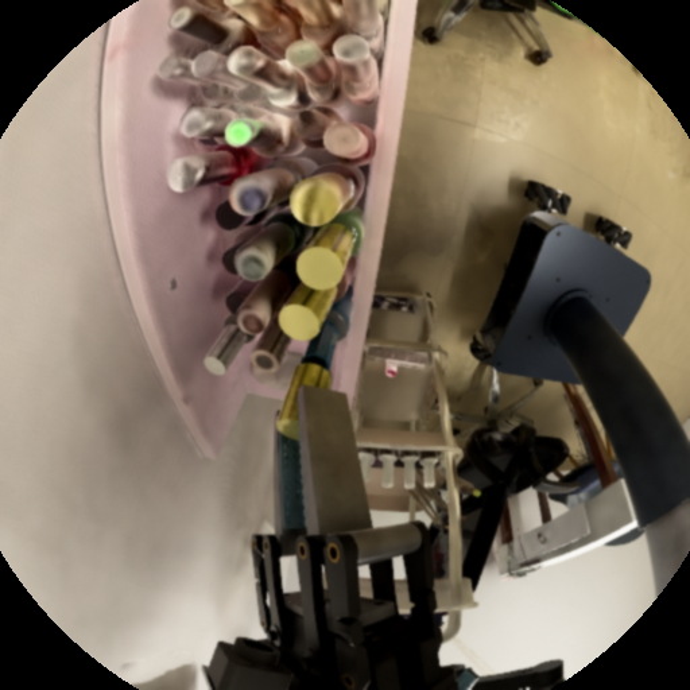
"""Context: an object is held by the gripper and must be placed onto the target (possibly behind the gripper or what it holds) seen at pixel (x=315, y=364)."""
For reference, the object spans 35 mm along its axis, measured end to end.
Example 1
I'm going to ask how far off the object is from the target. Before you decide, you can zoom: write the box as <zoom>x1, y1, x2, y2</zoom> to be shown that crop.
<zoom>250, 310, 390, 450</zoom>
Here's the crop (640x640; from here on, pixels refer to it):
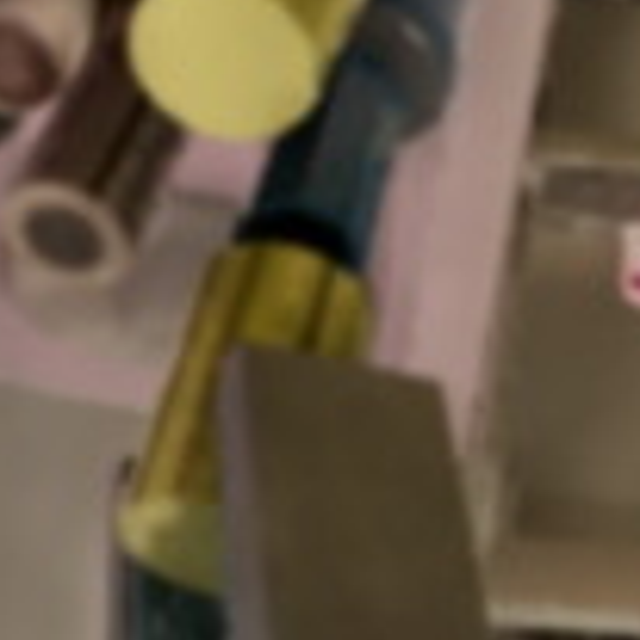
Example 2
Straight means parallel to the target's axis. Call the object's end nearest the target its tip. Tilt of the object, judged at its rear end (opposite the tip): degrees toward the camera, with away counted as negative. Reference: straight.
-3°
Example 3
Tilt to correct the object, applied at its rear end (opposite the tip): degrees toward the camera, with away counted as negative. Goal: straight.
3°
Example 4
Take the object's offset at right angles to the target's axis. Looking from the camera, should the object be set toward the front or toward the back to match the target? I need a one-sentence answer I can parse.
It should be set toward the front.
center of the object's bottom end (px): (284, 302)
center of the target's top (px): (298, 250)
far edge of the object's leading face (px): (268, 352)
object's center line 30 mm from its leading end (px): (224, 513)
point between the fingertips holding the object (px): (268, 460)
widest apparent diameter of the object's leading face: 177 px
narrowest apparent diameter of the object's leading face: 111 px
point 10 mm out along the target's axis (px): (279, 310)
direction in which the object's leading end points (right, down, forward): [0.13, -0.66, 0.73]
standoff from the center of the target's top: 3.7 mm
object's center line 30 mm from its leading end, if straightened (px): (222, 504)
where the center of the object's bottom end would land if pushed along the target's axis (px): (291, 280)
